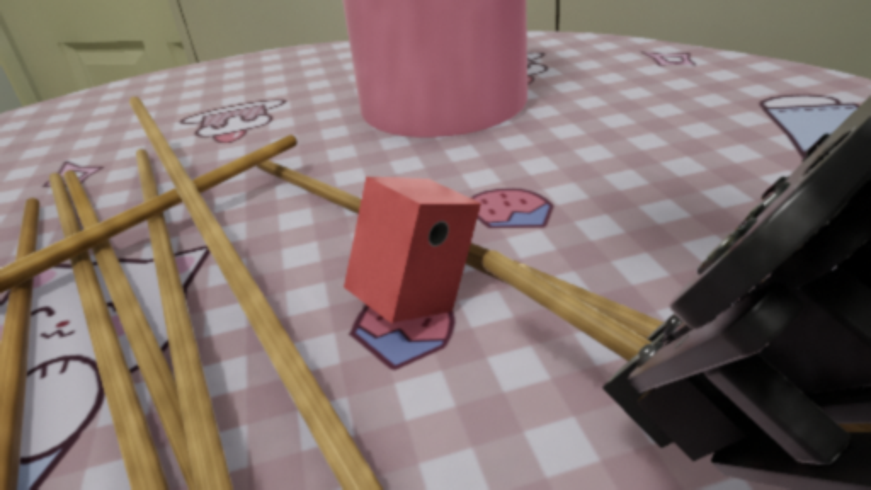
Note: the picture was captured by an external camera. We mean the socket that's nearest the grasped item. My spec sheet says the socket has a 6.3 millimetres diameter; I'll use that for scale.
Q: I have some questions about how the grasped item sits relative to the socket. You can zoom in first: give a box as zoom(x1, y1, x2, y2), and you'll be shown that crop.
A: zoom(350, 150, 550, 350)
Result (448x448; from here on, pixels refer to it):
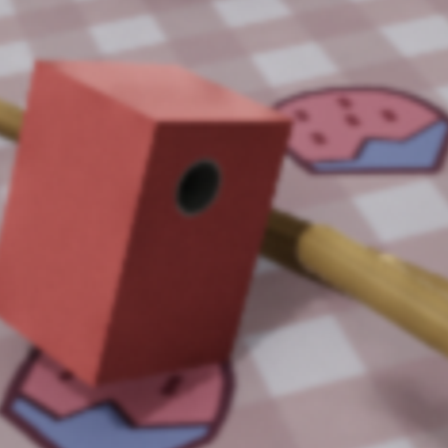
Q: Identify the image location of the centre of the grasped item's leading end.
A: (308, 241)
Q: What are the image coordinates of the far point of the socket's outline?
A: (214, 195)
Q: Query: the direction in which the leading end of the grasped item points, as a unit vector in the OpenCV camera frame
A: [-0.67, -0.44, 0.60]
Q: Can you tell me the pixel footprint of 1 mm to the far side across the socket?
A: 5.6
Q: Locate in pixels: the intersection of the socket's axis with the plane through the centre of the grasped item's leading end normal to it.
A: (305, 245)
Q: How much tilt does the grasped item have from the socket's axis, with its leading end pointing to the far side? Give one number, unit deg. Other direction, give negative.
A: -4
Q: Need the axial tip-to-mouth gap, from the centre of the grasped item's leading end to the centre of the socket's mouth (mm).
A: 17 mm
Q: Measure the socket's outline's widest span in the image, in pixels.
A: 55 px
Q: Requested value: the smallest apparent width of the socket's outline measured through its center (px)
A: 36 px
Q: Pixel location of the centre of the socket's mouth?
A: (198, 187)
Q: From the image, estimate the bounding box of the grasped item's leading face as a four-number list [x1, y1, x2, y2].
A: [291, 219, 325, 262]
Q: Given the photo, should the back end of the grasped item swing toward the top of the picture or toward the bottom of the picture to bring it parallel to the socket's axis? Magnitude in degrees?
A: up, 3°
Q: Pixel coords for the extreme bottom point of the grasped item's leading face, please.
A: (295, 261)
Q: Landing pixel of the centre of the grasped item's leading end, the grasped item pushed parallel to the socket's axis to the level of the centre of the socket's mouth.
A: (201, 183)
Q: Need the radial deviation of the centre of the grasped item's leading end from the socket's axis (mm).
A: 1 mm
